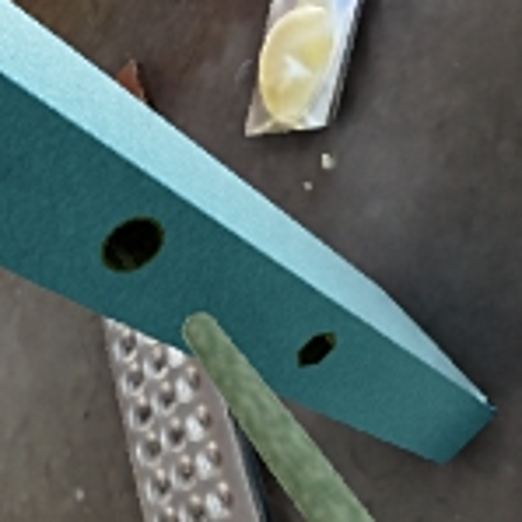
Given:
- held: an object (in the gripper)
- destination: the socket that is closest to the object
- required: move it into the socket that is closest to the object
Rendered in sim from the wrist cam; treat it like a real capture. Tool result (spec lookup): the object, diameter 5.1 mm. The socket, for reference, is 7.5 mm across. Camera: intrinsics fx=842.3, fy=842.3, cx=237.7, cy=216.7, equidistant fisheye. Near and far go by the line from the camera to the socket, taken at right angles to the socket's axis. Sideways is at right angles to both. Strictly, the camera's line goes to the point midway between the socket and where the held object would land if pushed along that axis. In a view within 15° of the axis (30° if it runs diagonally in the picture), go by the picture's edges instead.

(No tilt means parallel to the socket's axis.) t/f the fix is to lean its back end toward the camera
true

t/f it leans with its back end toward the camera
false

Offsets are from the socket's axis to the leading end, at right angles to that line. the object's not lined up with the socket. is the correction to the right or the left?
to the left

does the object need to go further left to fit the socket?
yes

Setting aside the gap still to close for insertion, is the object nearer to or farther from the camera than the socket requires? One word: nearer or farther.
farther

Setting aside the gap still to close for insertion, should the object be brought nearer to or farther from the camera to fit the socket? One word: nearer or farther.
nearer
